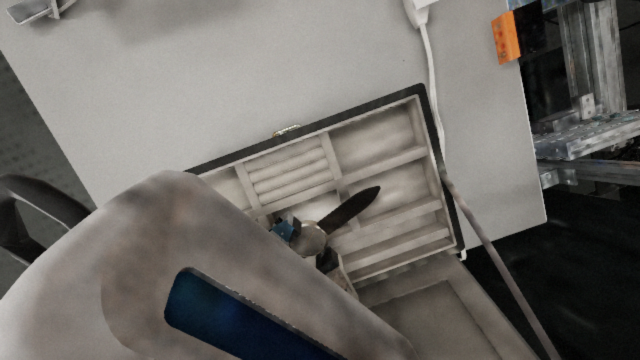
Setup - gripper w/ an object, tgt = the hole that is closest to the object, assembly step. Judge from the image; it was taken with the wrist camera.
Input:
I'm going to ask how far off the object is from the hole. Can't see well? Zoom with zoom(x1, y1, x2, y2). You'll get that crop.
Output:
zoom(230, 160, 390, 320)
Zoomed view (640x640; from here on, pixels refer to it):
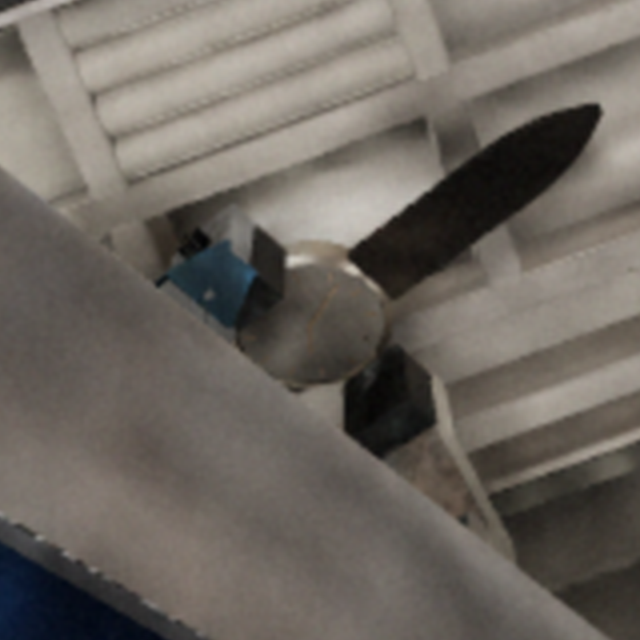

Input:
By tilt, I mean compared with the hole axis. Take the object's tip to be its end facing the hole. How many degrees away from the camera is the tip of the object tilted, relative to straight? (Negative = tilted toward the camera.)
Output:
-14.6°

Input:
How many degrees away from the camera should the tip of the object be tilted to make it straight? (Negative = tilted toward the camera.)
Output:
14.6°

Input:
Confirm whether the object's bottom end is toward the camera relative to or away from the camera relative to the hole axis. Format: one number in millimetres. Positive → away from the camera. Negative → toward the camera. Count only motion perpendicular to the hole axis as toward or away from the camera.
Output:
6.1

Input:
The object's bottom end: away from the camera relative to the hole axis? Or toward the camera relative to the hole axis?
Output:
away
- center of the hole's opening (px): x=320, y=254
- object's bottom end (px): x=310, y=301
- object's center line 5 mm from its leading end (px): x=310, y=317
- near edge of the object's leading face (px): x=310, y=236
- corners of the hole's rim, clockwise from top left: x=141, y=220, x=429, y=113, x=492, y=288, x=215, y=389
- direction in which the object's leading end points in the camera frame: [-0.05, -0.41, 0.91]
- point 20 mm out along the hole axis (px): x=320, y=292
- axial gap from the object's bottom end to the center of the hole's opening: 11.1 mm
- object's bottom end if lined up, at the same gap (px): x=320, y=274
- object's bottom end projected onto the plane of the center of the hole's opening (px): x=311, y=280
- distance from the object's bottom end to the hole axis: 6.5 mm
